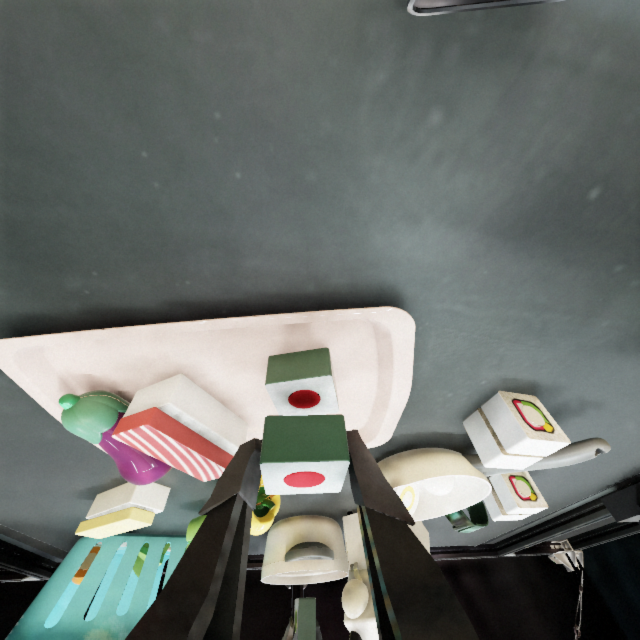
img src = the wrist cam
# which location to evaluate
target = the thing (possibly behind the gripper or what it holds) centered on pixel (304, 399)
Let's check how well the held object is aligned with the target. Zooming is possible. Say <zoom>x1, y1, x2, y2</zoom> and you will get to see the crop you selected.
<zoom>180, 320, 360, 500</zoom>
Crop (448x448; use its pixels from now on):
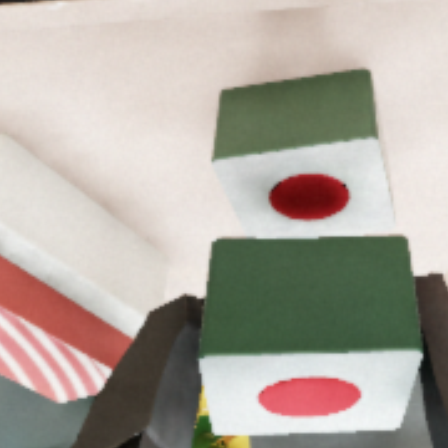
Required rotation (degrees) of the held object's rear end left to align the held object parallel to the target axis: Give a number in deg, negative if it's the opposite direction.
-0.2
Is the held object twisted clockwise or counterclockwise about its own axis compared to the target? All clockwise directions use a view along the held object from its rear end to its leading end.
Clockwise
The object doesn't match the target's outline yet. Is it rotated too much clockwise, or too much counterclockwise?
It's rotated too much clockwise.
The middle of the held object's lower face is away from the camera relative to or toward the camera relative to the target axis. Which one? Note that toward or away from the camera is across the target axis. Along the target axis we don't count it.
Toward
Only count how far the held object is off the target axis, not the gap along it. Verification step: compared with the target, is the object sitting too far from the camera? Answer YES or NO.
NO
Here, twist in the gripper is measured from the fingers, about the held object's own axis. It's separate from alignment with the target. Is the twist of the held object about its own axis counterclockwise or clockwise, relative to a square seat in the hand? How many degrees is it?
Clockwise, 7.2°
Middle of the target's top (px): (309, 199)
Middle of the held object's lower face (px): (308, 282)
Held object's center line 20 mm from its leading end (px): (309, 390)
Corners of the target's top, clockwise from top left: (207, 161), (379, 137), (398, 231), (250, 251)
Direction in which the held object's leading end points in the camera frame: [-0.05, -0.65, 0.76]
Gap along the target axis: 21.3 mm
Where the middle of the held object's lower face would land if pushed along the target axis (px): (308, 191)
